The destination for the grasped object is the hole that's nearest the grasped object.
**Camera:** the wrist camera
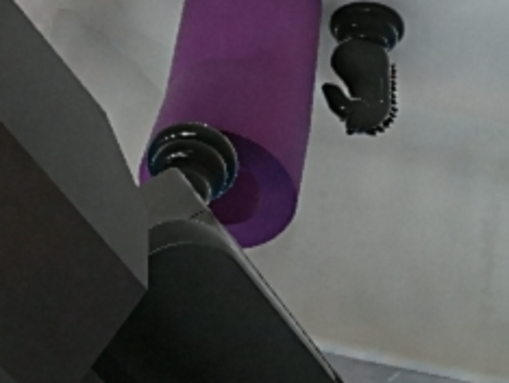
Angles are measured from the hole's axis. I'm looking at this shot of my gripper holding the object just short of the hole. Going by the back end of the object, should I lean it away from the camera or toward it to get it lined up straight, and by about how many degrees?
Away from the camera, 3°

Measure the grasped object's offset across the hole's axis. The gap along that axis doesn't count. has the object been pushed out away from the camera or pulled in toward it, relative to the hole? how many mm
pulled in toward the camera, 12.4 mm

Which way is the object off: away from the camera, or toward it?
toward

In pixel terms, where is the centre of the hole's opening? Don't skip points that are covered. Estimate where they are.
[216, 191]

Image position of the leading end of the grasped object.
[192, 156]

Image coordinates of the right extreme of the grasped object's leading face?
[237, 168]

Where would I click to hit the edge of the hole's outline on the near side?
[226, 158]

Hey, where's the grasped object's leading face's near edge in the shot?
[202, 121]

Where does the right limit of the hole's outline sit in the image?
[260, 204]

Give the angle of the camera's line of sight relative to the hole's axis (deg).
44

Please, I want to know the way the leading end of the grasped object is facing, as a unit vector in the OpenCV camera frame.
[0.16, -0.46, 0.87]

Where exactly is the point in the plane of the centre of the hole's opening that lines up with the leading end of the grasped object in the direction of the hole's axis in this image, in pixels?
[198, 140]
